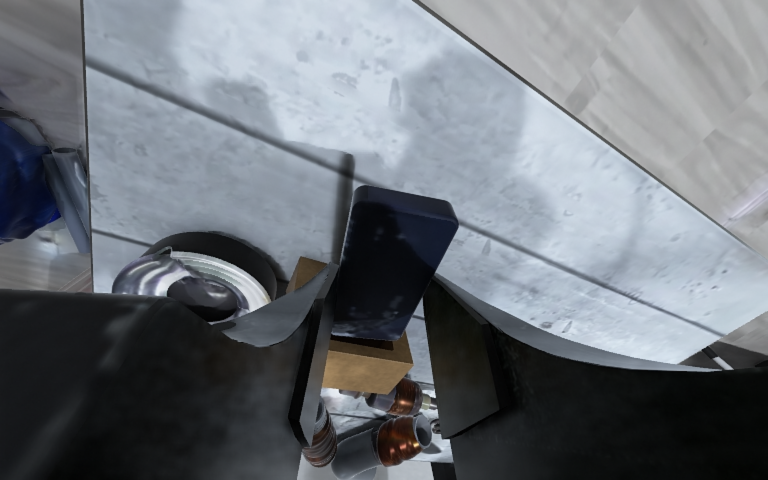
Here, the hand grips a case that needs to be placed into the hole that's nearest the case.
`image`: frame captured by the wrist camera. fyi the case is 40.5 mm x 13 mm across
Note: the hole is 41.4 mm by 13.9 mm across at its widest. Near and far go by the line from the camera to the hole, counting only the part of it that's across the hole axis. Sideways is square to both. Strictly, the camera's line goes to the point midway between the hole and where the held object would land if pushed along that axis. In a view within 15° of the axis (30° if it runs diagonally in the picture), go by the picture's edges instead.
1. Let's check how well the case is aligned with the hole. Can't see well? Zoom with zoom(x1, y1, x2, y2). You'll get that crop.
zoom(300, 170, 540, 410)
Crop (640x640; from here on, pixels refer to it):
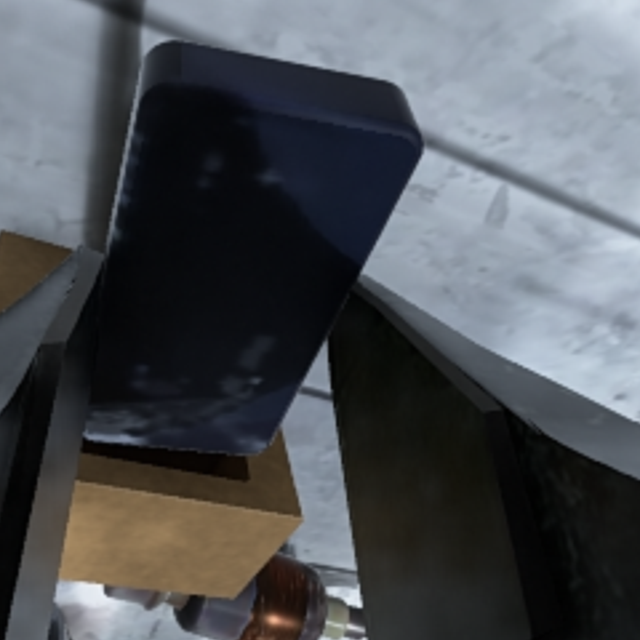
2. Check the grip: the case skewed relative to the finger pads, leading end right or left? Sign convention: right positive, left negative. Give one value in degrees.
-5
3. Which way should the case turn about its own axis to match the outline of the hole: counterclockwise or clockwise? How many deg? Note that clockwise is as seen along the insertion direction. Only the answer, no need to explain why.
4° counterclockwise
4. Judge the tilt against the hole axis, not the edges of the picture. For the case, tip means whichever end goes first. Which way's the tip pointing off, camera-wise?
Away from the camera.
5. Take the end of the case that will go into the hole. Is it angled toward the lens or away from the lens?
Away from the lens
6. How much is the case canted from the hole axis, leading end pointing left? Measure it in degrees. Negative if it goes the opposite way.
-8
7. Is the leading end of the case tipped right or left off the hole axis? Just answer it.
right
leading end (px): [171, 423]
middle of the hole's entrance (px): [161, 439]
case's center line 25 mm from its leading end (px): [196, 351]
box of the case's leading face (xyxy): [77, 387, 258, 459]
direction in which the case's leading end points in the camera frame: [-0.24, 0.75, 0.62]
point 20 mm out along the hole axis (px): [202, 378]
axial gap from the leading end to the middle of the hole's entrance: 5 mm
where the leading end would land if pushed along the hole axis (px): [161, 437]
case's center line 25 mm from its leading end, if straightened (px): [224, 344]
